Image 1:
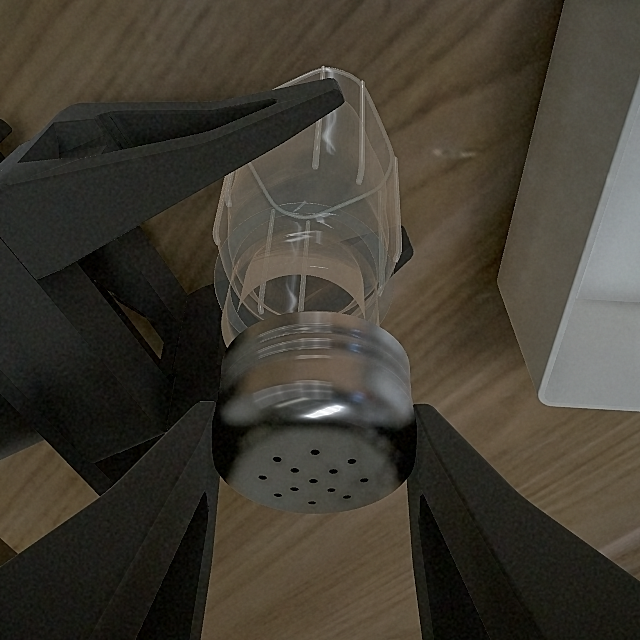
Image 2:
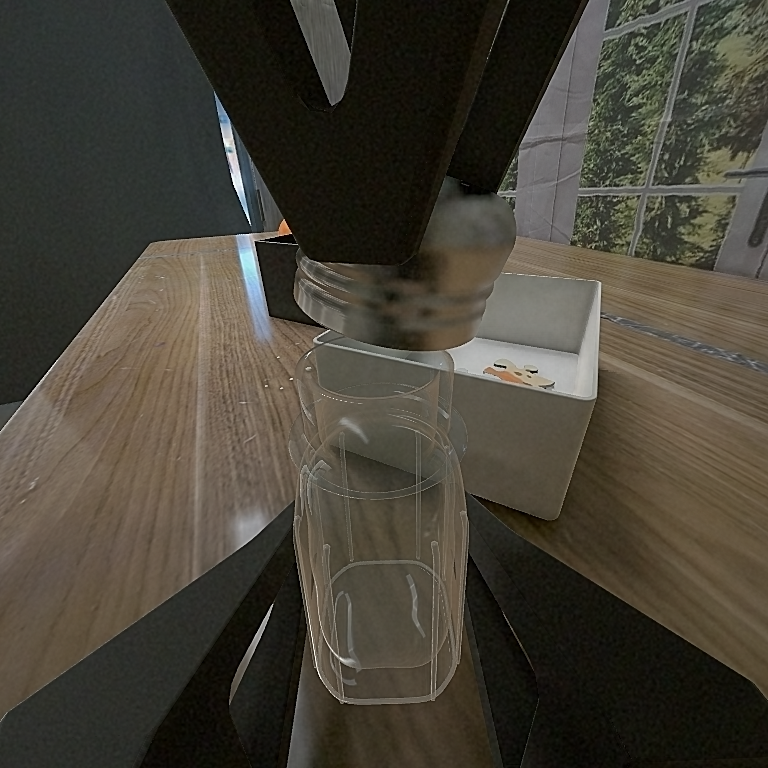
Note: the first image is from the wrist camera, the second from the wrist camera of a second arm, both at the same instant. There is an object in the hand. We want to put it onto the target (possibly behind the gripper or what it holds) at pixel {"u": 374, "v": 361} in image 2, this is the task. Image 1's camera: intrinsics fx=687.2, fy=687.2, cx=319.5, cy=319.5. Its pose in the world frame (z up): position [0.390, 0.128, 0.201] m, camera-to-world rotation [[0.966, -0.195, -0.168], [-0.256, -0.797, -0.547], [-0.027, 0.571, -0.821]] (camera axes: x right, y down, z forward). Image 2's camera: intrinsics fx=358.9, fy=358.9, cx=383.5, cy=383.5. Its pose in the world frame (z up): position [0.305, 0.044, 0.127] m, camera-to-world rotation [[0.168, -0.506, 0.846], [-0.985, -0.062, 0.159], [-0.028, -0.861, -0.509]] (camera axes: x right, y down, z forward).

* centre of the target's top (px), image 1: (300, 330)
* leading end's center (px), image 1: (315, 373)
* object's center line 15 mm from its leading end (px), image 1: (314, 446)
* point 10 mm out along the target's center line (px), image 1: (297, 363)
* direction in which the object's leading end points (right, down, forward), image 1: [0.01, -0.74, 0.67]
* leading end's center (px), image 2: (388, 303)
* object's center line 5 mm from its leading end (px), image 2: (394, 276)
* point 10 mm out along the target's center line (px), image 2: (372, 311)
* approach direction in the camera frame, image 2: [0.03, 0.86, 0.51]
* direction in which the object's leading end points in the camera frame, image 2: [-0.19, 0.80, 0.57]
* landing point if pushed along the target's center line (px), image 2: (389, 356)
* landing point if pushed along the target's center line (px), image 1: (317, 338)
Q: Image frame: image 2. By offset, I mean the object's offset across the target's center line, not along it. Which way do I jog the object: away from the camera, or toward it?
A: toward
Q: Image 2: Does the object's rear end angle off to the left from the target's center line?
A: no
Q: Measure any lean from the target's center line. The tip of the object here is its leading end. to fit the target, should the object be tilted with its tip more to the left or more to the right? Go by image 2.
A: right
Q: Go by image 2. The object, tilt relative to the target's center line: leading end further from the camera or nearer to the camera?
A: further
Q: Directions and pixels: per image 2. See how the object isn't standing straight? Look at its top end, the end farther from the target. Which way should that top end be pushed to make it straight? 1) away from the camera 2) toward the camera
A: 1
